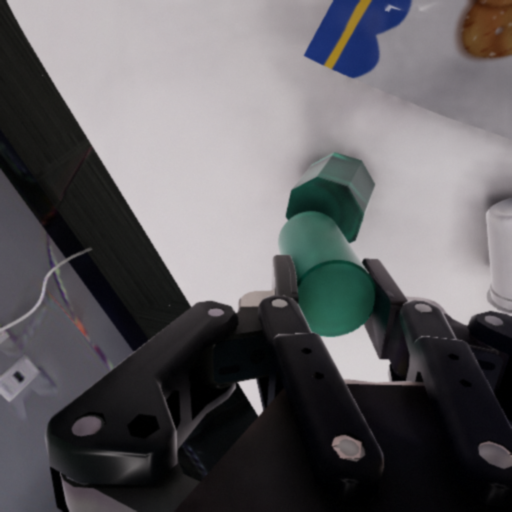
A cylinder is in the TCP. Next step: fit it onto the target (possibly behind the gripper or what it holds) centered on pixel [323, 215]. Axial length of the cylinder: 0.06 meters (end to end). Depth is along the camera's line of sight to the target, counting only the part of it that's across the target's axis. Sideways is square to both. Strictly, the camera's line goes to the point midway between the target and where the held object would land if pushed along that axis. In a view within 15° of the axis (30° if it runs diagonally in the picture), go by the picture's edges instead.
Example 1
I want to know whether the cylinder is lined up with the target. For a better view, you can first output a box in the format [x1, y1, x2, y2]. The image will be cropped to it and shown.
[190, 130, 400, 340]
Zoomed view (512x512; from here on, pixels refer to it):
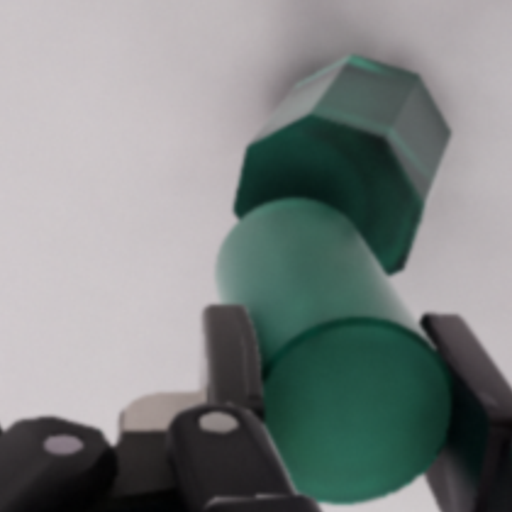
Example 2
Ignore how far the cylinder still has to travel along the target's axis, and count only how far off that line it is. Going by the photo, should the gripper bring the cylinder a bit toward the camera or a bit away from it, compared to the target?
A bit toward the camera, 5.6 mm.
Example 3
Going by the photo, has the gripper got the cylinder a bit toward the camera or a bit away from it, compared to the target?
A bit away from the camera, 5.6 mm.
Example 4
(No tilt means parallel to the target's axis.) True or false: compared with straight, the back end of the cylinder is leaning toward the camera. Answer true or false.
true
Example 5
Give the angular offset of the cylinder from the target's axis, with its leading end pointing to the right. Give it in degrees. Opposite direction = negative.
-16
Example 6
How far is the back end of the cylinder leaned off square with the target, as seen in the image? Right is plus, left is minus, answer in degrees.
16°
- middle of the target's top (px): [324, 208]
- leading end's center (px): [290, 271]
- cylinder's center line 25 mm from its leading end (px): [310, 315]
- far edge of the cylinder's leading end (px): [260, 337]
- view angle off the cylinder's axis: 20°
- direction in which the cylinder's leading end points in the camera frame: [-0.03, -0.34, 0.94]
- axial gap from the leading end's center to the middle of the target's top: 18.3 mm
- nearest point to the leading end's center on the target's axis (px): [301, 248]
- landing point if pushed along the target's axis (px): [314, 230]
